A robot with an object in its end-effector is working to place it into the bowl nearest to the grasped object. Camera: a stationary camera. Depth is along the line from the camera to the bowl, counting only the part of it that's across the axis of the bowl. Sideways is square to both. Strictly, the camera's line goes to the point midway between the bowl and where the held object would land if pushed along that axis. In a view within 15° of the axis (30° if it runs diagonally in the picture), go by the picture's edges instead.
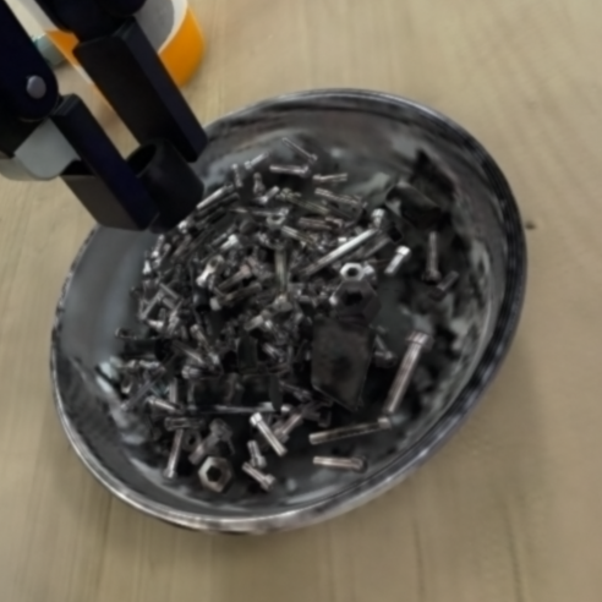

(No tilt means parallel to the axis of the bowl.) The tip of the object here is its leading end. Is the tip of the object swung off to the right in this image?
Yes.
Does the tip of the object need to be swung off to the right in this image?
No.
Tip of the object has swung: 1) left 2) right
2
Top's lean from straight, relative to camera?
15° away from the camera.
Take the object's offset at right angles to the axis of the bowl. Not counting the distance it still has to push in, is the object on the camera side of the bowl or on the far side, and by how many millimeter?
On the far side, 13.2 mm.
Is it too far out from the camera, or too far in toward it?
Too far out from the camera, 13.2 mm.
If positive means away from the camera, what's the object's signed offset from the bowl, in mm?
+13.2 mm
